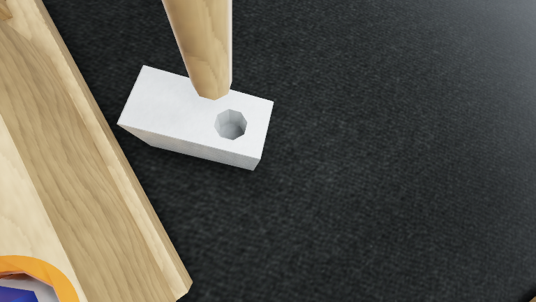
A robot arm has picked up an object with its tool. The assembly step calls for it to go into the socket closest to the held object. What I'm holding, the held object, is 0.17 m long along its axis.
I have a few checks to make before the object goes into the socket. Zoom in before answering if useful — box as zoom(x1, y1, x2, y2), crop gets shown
zoom(120, 0, 310, 190)
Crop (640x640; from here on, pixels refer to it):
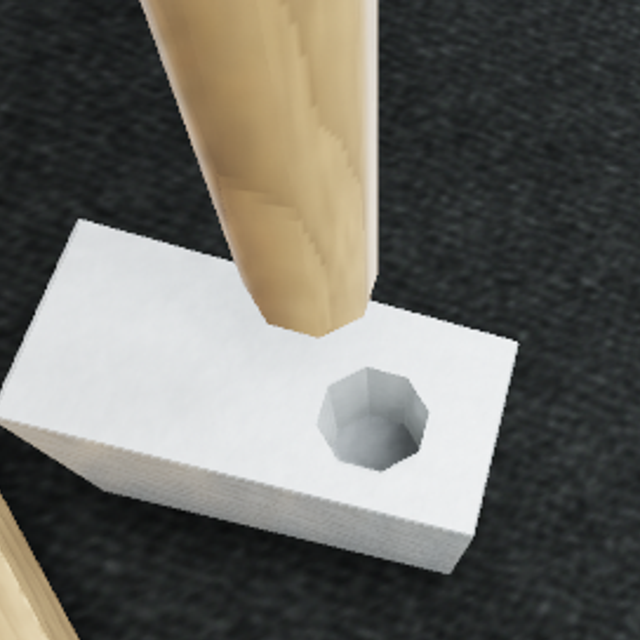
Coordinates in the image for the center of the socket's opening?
[373, 418]
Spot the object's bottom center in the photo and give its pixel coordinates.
[311, 281]
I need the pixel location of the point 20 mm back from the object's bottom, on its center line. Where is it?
[277, 86]
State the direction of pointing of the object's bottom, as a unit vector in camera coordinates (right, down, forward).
[-0.17, 0.21, 0.96]
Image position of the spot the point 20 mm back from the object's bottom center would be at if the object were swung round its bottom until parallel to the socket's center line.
[272, 80]
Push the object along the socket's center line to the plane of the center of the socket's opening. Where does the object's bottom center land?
[335, 404]
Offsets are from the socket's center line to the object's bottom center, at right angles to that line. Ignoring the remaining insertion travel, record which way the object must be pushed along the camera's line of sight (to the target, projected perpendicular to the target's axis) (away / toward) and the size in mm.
Toward, 2.3 mm
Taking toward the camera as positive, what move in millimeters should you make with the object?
2.3 mm
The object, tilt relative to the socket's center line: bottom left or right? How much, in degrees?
Left, 1°
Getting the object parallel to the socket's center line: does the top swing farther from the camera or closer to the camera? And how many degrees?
Farther, 1°
